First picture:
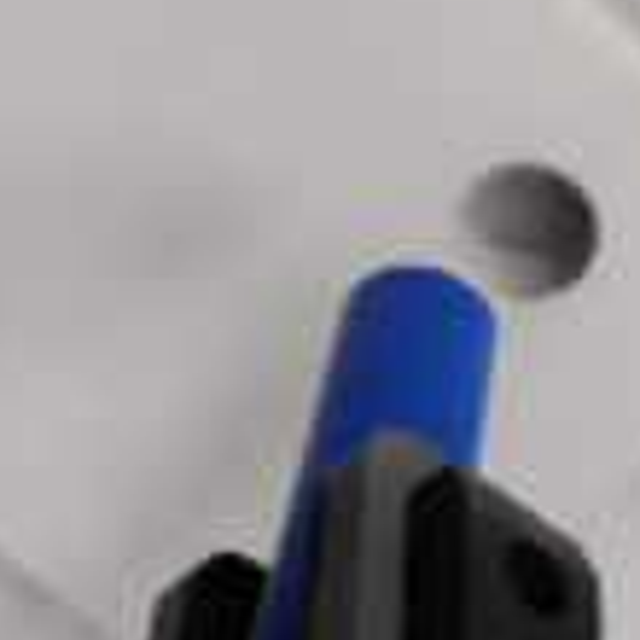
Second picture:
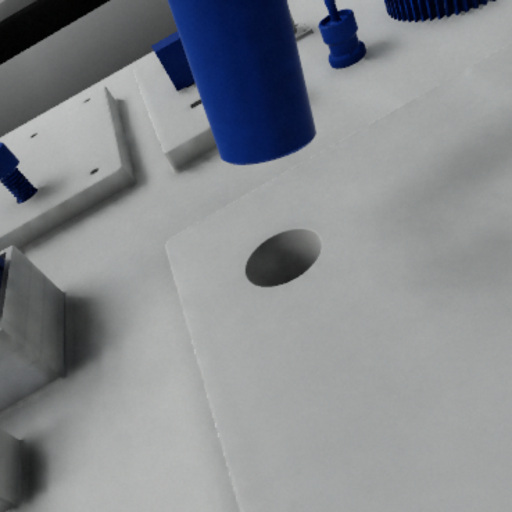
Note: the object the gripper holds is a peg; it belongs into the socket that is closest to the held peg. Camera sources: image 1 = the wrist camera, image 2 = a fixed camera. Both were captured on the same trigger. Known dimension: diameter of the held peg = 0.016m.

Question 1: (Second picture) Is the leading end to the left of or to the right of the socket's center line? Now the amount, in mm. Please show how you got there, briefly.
Leading end at (269, 146), socket at (282, 256)
Gap along the axis ≈ 24.8 mm
Pushed straight in, it lands at (323, 256)
Its miss has a component of 35.5 px right
Scale that way ≈ 4.99 px/mm
Offset = 35.5 / 4.99 = 7.1 mm
So: 7.1 mm right
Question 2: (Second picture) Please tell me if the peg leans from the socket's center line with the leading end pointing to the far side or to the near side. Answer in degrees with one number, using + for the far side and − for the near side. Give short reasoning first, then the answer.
If it were straight, the peg would be seen about 66° from end-on
It's seen about 74° from end-on
Its back end leans 74 - 66 = 8° to the far side, so its leading end points to the near side
So: -8
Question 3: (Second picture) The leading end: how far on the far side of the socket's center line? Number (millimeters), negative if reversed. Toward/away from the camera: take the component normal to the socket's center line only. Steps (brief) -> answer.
The second picture: leading end at (269, 146), socket at (282, 256)
The first picture: leading end at (418, 326), socket at (522, 233)
Let g be the gap along the axis, d the offset away from the second picture's camera, and s the offset to the right in the second picture
s ≈ 7.1 mm
In the second picture it looks 16.4 mm out along the axis: 0.82 g + 0.57 d - 0.02 s = 16.4
In the first picture it looks -9.7 mm across the axis (right is positive): 0.71 d - 0.7 s = -9.7
Solving: g = 24.8 mm, d = -6.7 mm
So: -6.7
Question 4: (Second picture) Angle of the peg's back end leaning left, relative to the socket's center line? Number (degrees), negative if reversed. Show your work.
Leading end at (269, 146)
20 mm back along its center line: (229, 5)
If it were straight, that would be at (205, 18)
The difference has a component of 28.3 px right
At about 7.25 px/mm, that's 28.3 / 7.25 = 3.9 mm
Its back end leans asin(3.9 / 20) = 11° that way, so its leading end points left
So: -11
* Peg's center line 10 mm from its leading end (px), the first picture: (405, 392)
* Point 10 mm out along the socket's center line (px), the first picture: (520, 269)
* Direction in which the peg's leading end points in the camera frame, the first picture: [0.16, -0.69, 0.70]
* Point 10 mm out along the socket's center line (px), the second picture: (261, 218)
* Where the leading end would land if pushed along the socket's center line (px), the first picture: (437, 230)
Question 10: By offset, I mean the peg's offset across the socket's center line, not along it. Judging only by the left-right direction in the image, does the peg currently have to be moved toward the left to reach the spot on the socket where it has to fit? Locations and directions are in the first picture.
No
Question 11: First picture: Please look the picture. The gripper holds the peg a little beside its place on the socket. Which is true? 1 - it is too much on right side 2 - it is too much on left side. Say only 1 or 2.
2
